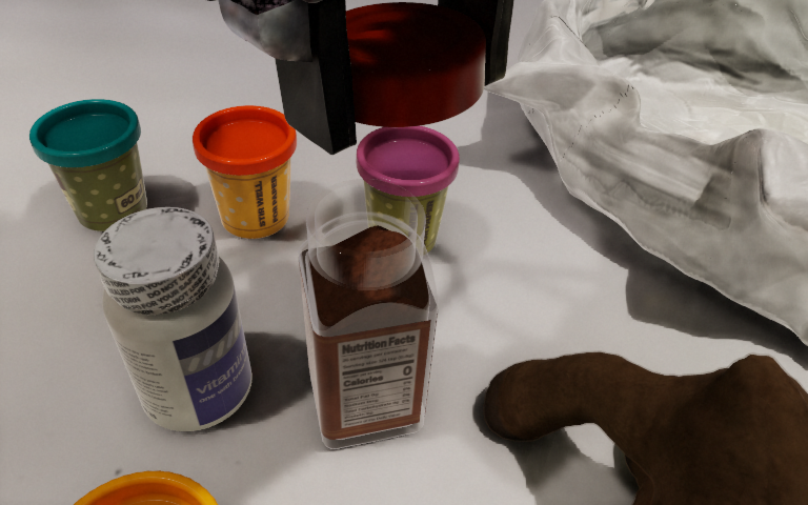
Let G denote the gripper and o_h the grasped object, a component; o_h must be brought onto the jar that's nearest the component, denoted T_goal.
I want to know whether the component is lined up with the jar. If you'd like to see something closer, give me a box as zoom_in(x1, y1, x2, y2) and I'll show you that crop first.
zoom_in(240, 0, 660, 420)
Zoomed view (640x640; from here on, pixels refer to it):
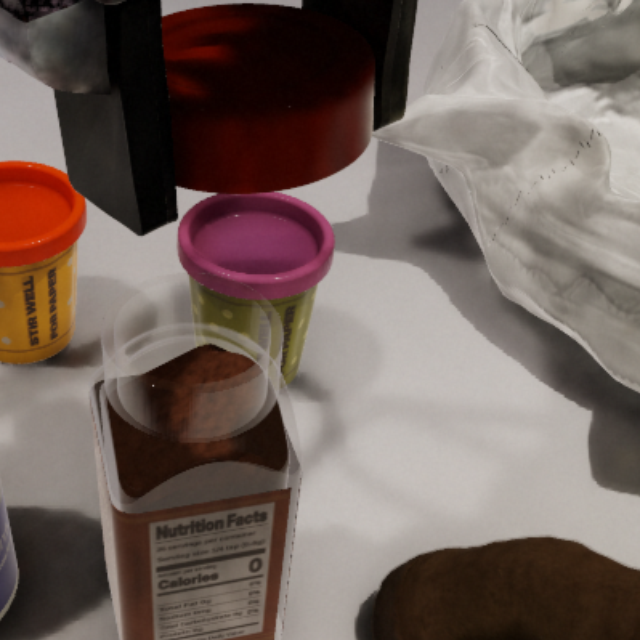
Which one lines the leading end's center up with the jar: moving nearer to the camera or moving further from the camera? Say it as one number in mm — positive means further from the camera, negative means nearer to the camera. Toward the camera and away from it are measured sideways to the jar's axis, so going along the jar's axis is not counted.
3.2
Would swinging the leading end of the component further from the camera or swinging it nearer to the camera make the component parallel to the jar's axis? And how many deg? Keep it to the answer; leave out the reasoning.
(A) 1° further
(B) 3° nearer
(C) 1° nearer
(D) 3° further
D
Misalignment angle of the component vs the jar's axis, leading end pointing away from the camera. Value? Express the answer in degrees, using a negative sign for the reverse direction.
-3
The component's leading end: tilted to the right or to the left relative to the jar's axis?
right
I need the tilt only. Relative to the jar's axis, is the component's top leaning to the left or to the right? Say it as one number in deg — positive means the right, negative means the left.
-4
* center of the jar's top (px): (192, 327)
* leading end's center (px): (243, 128)
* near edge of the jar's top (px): (189, 392)
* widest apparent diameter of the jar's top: 184 px
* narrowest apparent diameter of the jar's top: 120 px
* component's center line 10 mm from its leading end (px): (242, 73)
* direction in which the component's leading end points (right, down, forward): [0.02, 0.75, 0.66]
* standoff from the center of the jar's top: 48.4 mm
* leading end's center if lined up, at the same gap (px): (194, 117)
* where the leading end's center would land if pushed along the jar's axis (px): (233, 339)
